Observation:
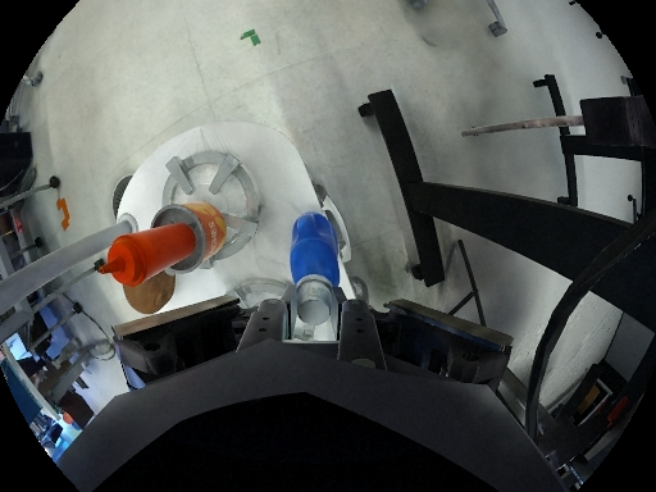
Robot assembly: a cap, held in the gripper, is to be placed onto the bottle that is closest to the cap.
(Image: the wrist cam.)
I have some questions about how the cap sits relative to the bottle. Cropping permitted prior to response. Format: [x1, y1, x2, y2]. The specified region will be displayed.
[260, 200, 390, 330]
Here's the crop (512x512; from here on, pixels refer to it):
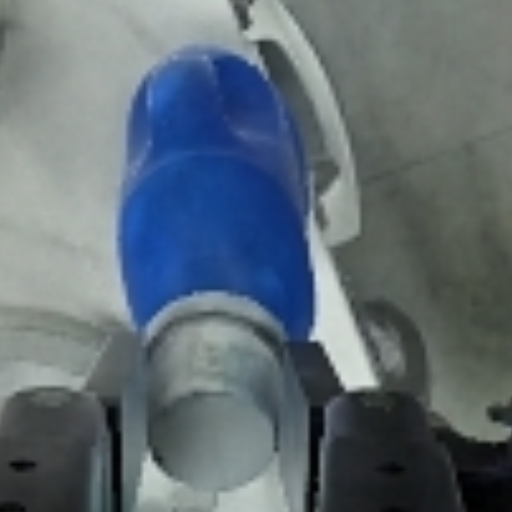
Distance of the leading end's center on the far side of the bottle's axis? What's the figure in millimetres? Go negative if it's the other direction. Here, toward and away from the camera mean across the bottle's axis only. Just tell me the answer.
0
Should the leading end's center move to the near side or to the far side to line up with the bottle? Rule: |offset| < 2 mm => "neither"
neither
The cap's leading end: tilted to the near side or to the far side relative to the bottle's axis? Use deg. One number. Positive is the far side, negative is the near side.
-4
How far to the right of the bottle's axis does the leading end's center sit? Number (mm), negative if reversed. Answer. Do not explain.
0
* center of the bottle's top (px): (214, 299)
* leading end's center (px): (215, 358)
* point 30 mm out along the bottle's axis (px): (215, 375)
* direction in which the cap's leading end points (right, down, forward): [-0.03, -0.35, 0.93]
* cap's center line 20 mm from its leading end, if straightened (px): (215, 420)
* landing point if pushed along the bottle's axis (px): (214, 300)
